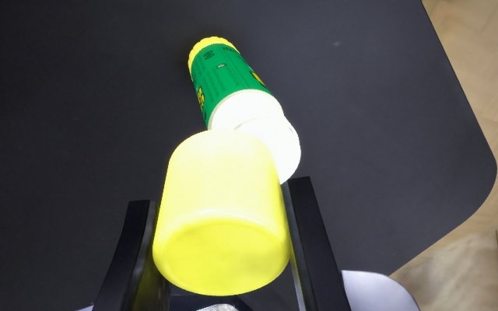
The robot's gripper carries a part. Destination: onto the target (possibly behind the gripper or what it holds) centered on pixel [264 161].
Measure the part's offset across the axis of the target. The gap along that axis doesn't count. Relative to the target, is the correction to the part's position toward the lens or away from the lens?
Away from the lens
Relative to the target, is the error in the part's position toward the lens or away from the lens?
Toward the lens
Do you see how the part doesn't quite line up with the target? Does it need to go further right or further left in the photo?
It needs to go further right.
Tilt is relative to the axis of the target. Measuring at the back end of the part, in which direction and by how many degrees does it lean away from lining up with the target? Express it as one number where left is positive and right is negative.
+12°
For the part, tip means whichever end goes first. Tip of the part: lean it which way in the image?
Left
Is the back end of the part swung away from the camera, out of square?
Yes
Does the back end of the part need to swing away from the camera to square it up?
No
